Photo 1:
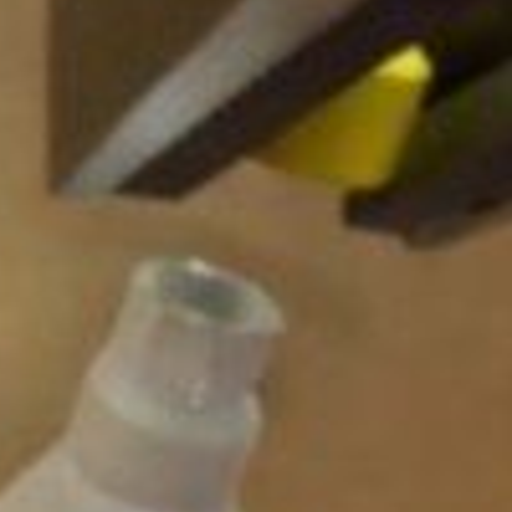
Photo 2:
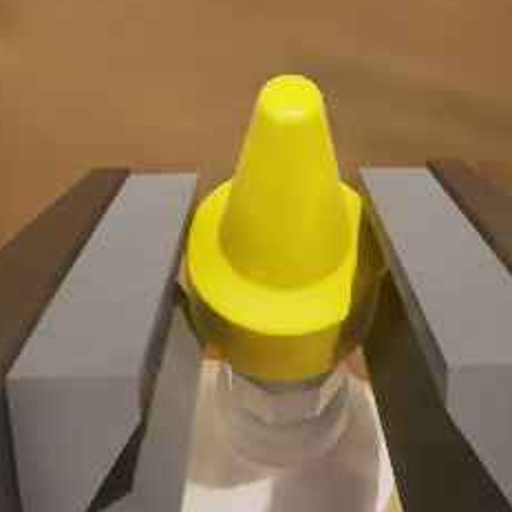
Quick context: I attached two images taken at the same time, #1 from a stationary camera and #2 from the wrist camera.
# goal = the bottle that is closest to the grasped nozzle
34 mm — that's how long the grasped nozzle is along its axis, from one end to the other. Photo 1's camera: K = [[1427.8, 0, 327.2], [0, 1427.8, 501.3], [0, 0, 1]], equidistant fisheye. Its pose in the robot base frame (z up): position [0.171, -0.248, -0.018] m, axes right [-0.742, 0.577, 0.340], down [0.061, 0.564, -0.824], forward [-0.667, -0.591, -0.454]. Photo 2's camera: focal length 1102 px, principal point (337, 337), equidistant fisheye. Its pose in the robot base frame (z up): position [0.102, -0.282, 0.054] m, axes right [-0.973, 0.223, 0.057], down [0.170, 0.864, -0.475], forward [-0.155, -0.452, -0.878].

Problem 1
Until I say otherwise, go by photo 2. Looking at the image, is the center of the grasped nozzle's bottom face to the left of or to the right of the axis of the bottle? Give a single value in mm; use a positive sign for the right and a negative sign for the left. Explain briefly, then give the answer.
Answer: Leading end at (282, 300), bottle at (284, 341)
Gap along the axis ≈ 17.5 mm
Pushed straight on, it lands at (280, 372)
Its miss has a component of 3.2 px to the left
Scale that way ≈ 8.13 px/mm
Offset = 3.2 / 8.13 = 0.4 mm
Answer: -0.4
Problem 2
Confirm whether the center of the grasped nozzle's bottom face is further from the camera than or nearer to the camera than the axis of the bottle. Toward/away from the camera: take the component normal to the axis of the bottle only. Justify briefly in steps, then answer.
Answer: Photo 2: leading end at (282, 300), bottle at (284, 341)
Photo 1: leading end at (282, 143), bottle at (209, 294)
Let g be the gap along the axis, d the offset away from photo 2's camera, and s the offset to the right in photo 2
s ≈ -0.4 mm
In photo 2 it looks 4.4 mm out along the axis: 0.47 g + 0.88 d = 4.4
In photo 1 it looks 14.9 mm out along the axis: 0.93 g + 0.32 d + 0.16 s = 14.9
Solving: g = 17.6 mm, d = -4.4 mm
Answer: nearer
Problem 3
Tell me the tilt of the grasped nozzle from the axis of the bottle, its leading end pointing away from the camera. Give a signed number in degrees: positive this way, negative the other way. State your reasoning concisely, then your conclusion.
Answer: Leading end at (282, 300)
30 mm back along its center line: (289, 124)
If it were straight, that would be at (288, 122)
The difference has a component of 1.9 px nearer to the camera
At about 9.02 px/mm, that's 1.9 / 9.02 = 0.2 mm
Its top leans asin(0.2 / 30) = 0° that way
Answer: 0
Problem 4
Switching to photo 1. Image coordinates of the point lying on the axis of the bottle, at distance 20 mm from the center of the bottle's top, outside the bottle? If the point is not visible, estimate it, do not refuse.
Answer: (277, 102)
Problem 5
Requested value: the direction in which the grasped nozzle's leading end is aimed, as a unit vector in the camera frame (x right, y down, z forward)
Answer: [-0.35, 0.82, 0.46]
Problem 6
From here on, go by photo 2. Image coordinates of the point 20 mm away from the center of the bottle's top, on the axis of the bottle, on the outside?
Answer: (287, 253)
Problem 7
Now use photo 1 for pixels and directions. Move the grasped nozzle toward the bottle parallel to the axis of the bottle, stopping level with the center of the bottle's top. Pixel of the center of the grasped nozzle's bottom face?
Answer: (221, 315)
